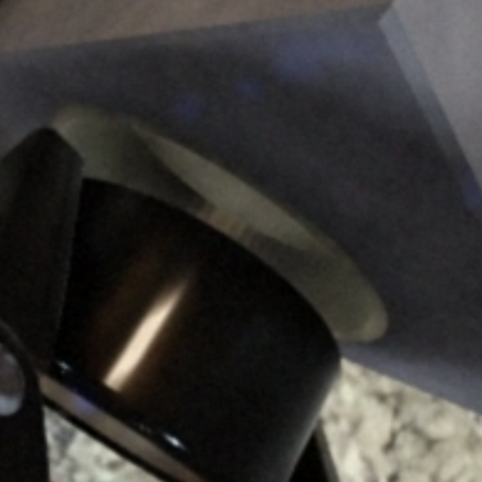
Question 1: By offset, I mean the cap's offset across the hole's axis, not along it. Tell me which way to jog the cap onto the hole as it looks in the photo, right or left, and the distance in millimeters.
Left, 1.4 millimeters
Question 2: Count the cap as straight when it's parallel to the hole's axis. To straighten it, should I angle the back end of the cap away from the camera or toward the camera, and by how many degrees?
Away from the camera, 9 degrees
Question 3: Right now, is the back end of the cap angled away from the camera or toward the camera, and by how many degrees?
Toward the camera, 9 degrees
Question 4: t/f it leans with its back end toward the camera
true
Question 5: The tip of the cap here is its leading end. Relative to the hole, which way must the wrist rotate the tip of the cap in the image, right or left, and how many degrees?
Right, 2 degrees
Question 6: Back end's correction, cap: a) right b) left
b
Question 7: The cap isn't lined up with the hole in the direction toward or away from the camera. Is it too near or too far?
Too near
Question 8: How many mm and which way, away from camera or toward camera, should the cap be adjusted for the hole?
2.7 mm away from the camera.
